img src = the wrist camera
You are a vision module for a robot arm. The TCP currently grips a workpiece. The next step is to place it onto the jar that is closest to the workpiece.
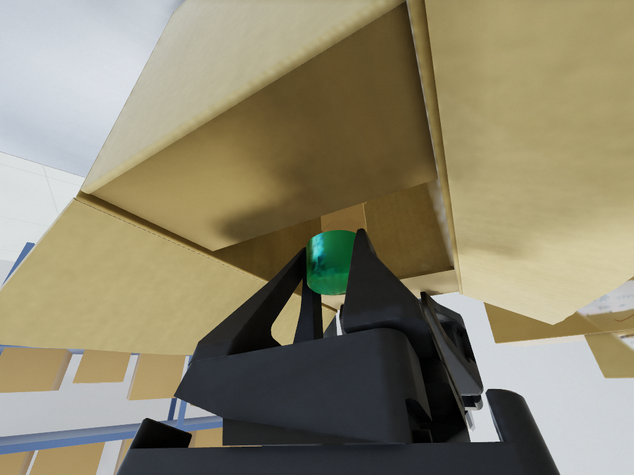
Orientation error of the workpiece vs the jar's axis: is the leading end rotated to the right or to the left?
Left

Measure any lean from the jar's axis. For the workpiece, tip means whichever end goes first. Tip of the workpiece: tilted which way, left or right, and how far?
2.1° to the left

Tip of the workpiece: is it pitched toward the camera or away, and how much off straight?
Away, 5.2°

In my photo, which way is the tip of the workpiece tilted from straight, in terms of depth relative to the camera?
Away from the camera

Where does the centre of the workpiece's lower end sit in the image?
[335, 246]

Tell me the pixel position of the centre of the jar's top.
[344, 230]

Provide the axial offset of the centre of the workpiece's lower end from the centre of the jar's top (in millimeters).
10.4

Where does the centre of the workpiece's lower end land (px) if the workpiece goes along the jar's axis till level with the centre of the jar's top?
[333, 230]

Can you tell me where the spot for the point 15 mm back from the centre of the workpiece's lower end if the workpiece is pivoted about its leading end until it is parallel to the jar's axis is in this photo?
[336, 272]
